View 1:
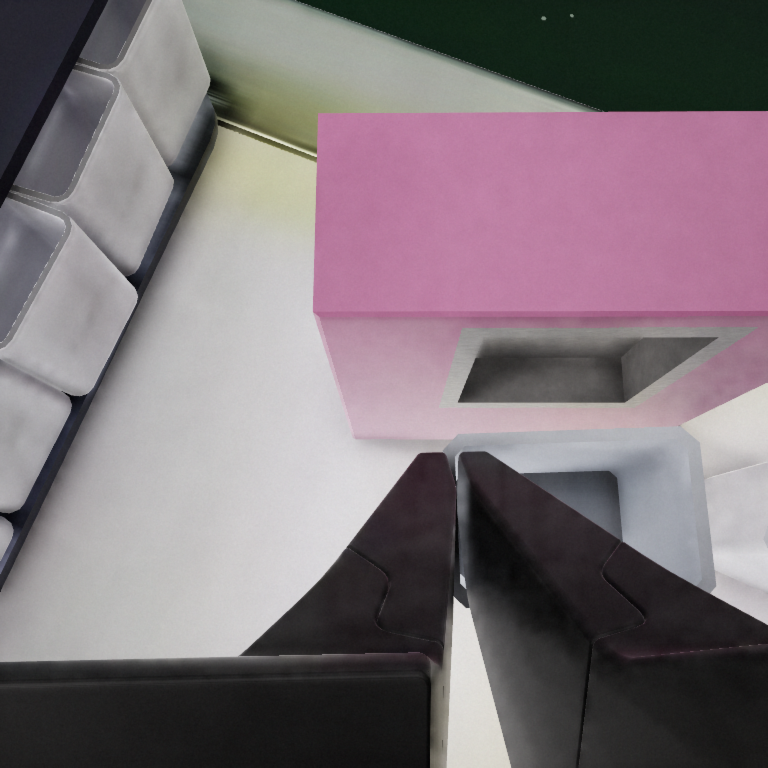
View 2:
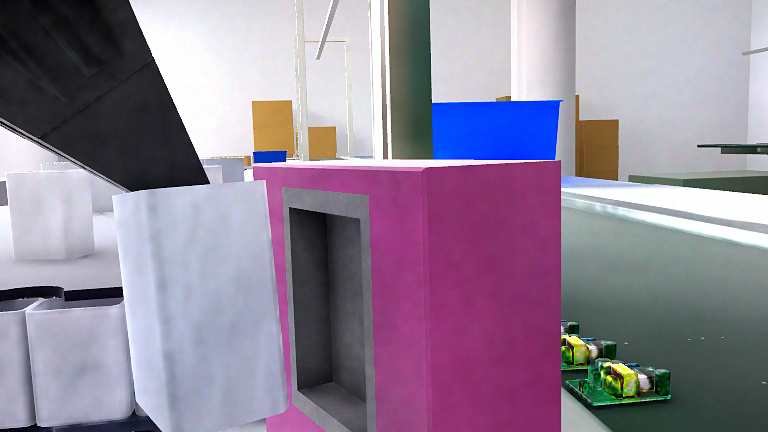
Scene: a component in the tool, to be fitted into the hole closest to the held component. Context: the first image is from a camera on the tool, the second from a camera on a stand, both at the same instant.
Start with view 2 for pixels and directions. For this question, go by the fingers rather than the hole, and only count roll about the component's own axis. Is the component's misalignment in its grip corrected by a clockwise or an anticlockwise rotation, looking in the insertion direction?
Clockwise
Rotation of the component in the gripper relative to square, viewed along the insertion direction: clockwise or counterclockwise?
Counterclockwise
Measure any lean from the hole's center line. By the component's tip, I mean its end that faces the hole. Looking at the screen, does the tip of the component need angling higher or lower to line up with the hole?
Lower
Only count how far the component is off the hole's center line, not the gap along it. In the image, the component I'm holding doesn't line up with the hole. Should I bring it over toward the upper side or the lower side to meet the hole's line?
lower
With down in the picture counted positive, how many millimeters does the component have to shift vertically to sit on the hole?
9 mm
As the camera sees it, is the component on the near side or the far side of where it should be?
the far side
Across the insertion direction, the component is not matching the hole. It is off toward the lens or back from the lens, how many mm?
Back from the lens, 4 mm.
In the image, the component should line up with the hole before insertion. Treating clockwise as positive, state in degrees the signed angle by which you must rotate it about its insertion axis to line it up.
+4.6°
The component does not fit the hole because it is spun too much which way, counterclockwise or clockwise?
counterclockwise
